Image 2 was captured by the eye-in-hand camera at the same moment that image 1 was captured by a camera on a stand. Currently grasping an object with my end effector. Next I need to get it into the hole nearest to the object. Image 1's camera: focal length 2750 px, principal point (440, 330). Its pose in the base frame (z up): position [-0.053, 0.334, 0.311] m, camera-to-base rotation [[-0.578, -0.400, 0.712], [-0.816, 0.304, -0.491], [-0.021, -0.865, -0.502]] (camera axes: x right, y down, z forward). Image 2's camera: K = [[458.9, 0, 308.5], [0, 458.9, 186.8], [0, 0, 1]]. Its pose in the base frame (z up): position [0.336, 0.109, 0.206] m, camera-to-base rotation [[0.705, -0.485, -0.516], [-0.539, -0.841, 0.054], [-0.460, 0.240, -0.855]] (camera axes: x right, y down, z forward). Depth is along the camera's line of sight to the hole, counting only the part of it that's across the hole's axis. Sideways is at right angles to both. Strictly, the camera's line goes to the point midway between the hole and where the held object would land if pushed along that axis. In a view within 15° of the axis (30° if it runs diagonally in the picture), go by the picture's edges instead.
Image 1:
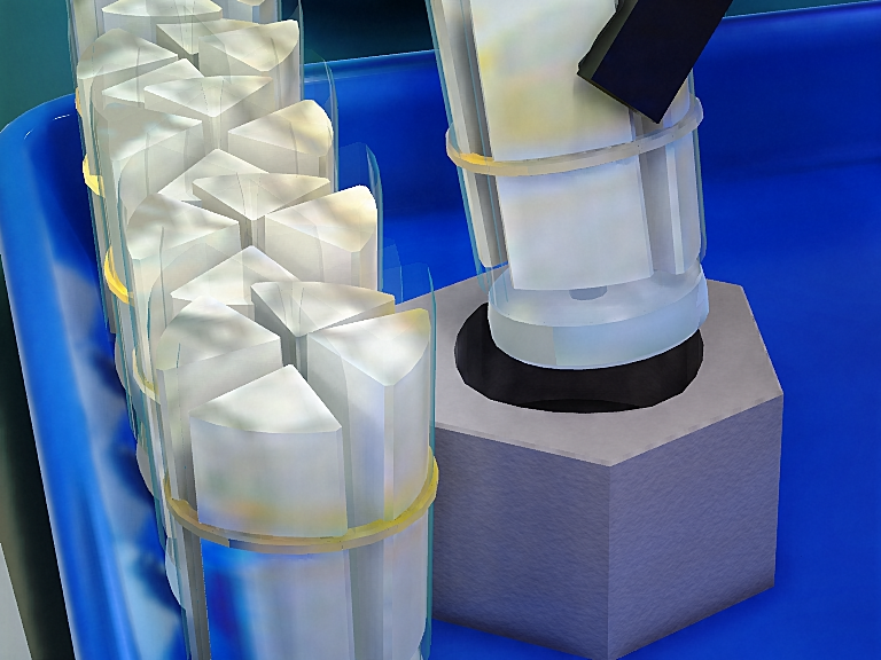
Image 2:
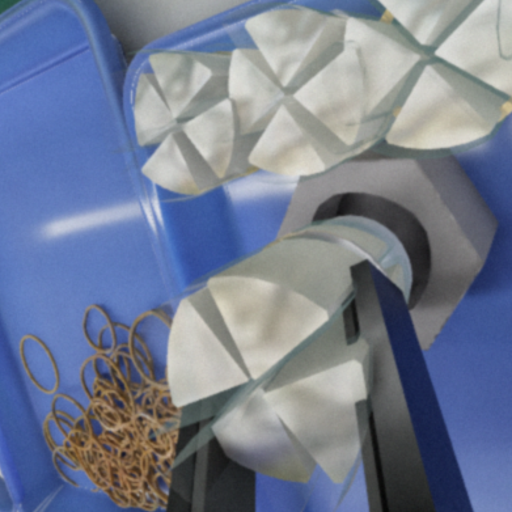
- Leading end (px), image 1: (600, 326)
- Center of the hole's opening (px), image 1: (578, 347)
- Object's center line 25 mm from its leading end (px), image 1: (581, 187)
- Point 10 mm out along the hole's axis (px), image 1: (579, 295)
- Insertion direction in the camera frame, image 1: [0.02, 0.86, 0.50]
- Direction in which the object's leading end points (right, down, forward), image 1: [0.15, 0.91, 0.38]
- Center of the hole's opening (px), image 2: (365, 255)
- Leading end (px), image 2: (354, 271)
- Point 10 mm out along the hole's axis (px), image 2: (353, 267)
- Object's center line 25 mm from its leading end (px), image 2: (330, 298)
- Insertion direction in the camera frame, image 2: [0.46, -0.24, 0.85]
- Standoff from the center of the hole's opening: 5.0 mm
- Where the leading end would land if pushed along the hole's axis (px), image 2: (360, 264)
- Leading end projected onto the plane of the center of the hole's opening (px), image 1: (600, 352)

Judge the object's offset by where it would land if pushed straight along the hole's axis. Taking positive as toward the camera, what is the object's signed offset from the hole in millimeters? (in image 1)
+1.6 mm

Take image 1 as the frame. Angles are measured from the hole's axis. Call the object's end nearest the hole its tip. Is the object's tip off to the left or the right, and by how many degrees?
The right, 8°

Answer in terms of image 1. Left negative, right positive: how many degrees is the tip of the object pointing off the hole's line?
8°

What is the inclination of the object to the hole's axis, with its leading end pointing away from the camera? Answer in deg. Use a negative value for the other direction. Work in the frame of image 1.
-7

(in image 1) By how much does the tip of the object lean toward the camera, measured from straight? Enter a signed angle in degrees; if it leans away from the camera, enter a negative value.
7°
